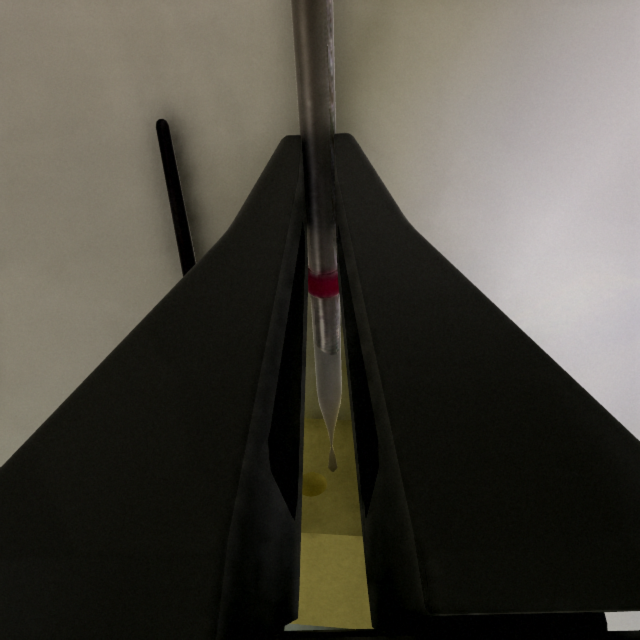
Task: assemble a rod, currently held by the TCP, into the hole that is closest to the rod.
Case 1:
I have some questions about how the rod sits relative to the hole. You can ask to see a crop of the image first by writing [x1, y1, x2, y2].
[280, 400, 410, 530]
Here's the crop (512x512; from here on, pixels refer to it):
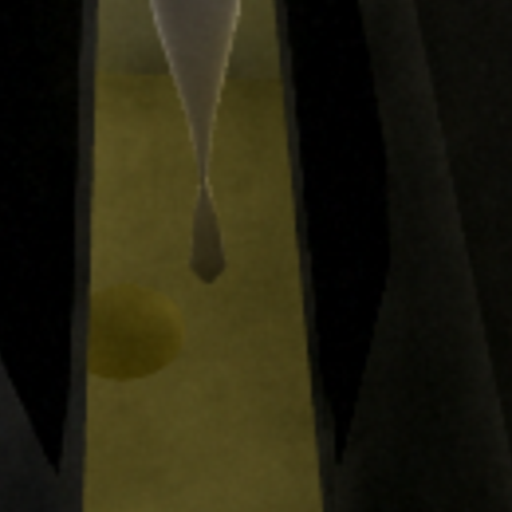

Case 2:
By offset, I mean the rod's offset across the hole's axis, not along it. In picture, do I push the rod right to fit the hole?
No

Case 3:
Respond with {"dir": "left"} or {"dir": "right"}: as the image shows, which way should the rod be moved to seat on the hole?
{"dir": "left"}

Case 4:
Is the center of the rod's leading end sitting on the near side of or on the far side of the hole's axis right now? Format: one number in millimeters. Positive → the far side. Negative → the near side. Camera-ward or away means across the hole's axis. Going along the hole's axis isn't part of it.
2.6

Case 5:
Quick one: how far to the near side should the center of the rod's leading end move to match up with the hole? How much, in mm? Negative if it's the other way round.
2.6

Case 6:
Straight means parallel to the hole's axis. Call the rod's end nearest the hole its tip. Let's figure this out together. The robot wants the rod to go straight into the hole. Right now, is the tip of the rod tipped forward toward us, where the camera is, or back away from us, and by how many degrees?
Back away from us, 8.1 degrees.

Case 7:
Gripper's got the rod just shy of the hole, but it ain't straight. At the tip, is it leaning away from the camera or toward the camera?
Away

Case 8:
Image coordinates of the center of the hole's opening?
[125, 331]

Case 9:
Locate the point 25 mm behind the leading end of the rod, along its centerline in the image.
[198, 66]

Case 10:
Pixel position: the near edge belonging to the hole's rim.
[126, 380]

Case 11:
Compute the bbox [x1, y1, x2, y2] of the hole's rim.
[65, 284, 185, 380]

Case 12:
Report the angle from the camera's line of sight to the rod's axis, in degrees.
34.0°

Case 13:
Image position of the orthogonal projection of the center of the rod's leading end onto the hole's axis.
[124, 312]

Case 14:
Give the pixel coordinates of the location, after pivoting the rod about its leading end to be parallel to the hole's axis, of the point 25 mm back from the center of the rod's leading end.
[199, 29]

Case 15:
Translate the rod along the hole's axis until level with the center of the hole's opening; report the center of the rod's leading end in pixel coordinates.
[209, 299]
